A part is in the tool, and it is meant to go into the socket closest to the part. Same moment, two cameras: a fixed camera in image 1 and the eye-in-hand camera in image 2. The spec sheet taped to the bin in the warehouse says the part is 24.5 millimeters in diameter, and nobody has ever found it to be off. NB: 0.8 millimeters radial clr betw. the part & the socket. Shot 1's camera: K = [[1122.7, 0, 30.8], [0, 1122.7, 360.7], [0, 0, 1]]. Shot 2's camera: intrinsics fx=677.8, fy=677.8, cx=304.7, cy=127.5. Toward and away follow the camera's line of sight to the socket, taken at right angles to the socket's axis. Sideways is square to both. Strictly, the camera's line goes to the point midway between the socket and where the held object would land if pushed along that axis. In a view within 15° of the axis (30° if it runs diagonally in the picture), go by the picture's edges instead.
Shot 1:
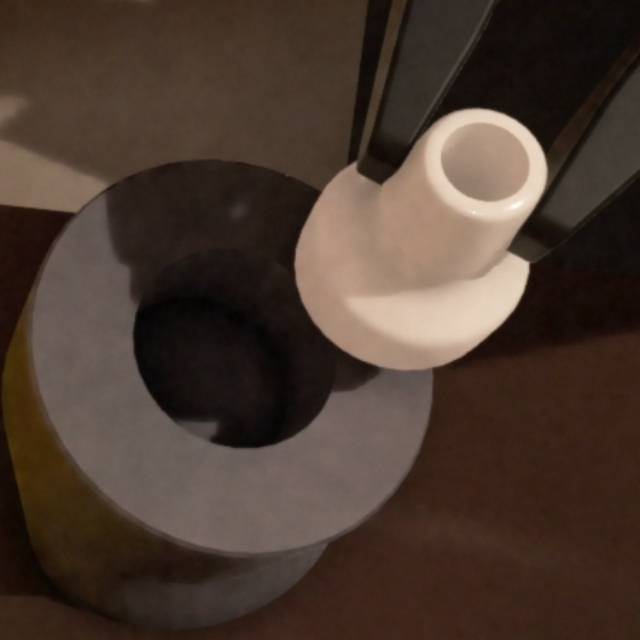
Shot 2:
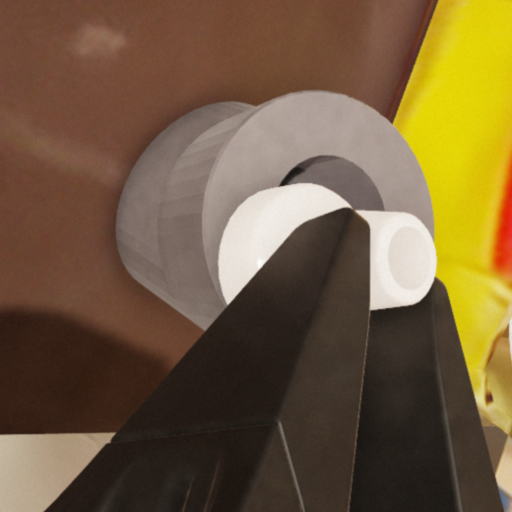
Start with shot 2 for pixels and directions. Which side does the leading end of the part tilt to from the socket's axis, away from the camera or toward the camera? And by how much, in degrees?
Toward, 10 degrees
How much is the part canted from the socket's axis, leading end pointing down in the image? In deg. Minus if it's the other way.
1
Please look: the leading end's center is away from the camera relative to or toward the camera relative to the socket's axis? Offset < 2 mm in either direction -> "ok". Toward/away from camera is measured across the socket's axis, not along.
Toward
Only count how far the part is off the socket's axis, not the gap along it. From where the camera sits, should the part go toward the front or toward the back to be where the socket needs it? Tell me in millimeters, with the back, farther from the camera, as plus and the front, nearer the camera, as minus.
+16.9 mm
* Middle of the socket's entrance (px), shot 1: (236, 345)
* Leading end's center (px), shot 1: (397, 273)
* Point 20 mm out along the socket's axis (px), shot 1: (296, 284)
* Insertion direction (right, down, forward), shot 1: [-0.15, 0.32, 0.94]
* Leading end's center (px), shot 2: (279, 263)
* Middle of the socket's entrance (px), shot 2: (331, 223)
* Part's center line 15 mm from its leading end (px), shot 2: (341, 260)
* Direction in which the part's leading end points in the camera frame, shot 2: [-0.64, 0.17, 0.75]
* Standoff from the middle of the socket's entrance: 10.2 mm
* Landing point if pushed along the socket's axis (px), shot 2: (252, 262)
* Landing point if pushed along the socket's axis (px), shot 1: (361, 304)
